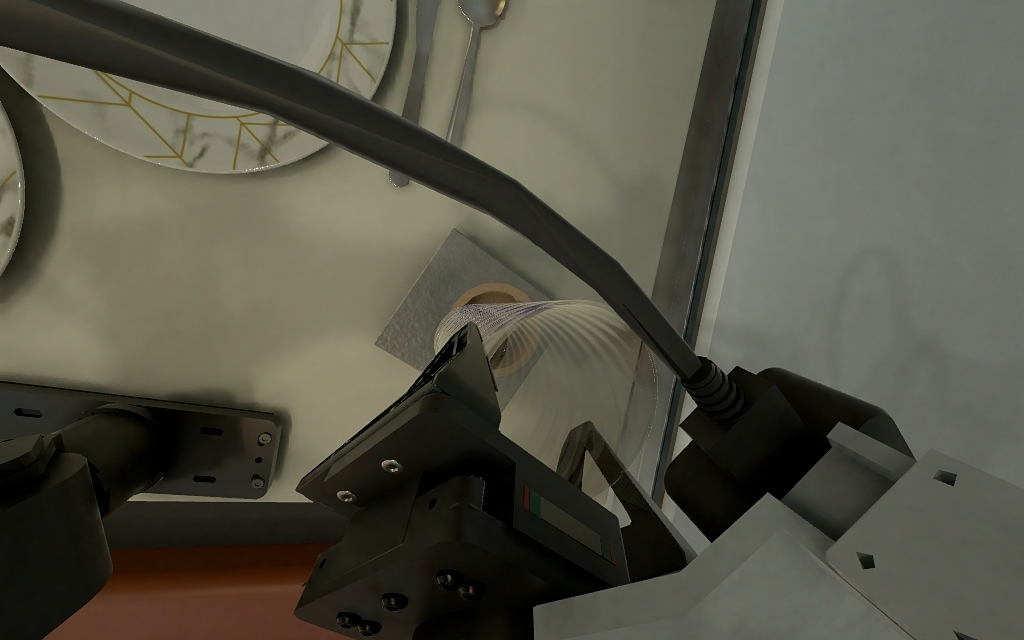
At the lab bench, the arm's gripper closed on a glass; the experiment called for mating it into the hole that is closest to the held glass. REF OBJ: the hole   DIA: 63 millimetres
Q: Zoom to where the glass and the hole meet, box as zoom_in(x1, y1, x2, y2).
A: zoom_in(370, 230, 630, 490)
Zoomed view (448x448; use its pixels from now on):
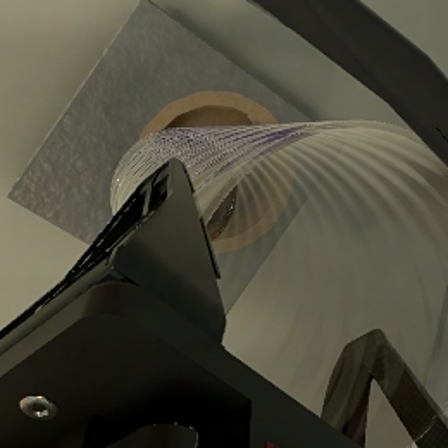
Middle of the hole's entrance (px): [214, 174]
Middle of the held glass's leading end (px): [175, 192]
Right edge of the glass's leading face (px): [236, 187]
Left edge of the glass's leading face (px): [109, 197]
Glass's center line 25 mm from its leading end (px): [191, 203]
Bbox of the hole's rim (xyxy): [144, 105, 280, 240]
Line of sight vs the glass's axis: 18.4°
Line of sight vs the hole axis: 15.4°
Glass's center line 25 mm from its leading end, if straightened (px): [182, 206]
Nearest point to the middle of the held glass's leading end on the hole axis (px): [217, 177]
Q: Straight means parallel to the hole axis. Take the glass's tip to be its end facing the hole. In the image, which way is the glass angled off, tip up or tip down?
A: Tip down
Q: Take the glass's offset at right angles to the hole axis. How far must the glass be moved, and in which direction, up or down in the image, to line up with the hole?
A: 6 mm up
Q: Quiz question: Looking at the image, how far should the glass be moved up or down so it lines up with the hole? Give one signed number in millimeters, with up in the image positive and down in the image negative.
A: +6 mm
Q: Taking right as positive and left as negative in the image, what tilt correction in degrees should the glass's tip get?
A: 8.5°
